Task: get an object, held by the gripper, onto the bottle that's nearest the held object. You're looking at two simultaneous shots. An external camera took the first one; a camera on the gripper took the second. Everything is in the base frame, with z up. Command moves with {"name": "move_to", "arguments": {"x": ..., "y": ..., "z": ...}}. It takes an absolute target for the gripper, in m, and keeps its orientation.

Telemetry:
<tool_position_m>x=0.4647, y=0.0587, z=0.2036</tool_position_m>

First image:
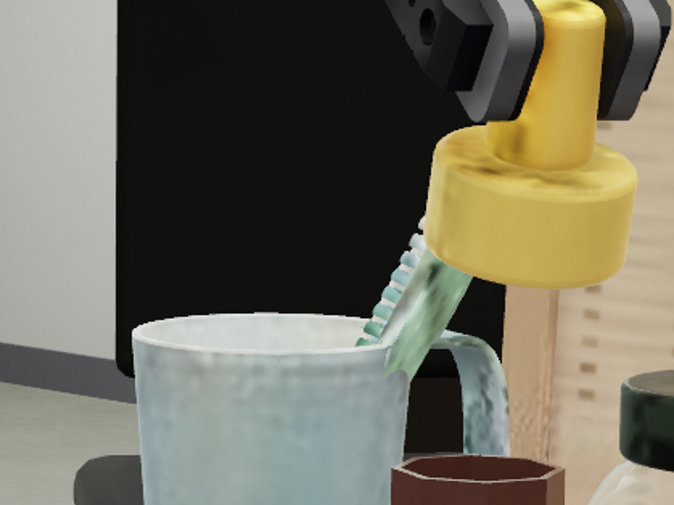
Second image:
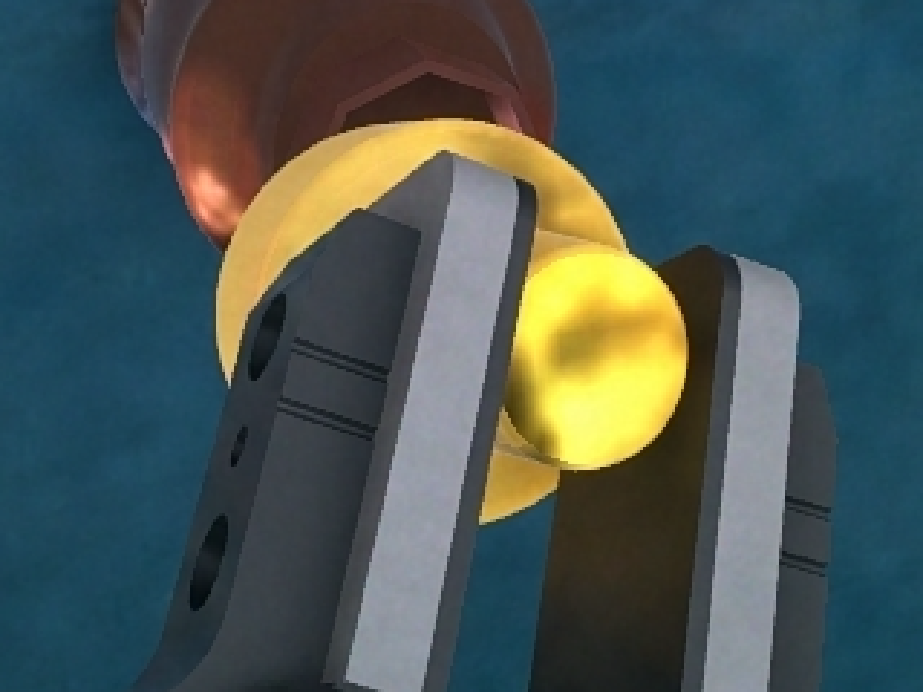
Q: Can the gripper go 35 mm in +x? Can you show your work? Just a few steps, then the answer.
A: Now at x=0.4647, y=0.0587, z=0.2036
Move by x=0.0350, y=0.0000, z=0.0000
x: 0.4647 + 0.0350 = 0.4997
y: 0.0587 + 0.0000 = 0.0587
z: 0.2036 + 0.0000 = 0.2036
Answer: {"name": "move_to", "arguments": {"x": 0.4997, "y": 0.0587, "z": 0.2036}}
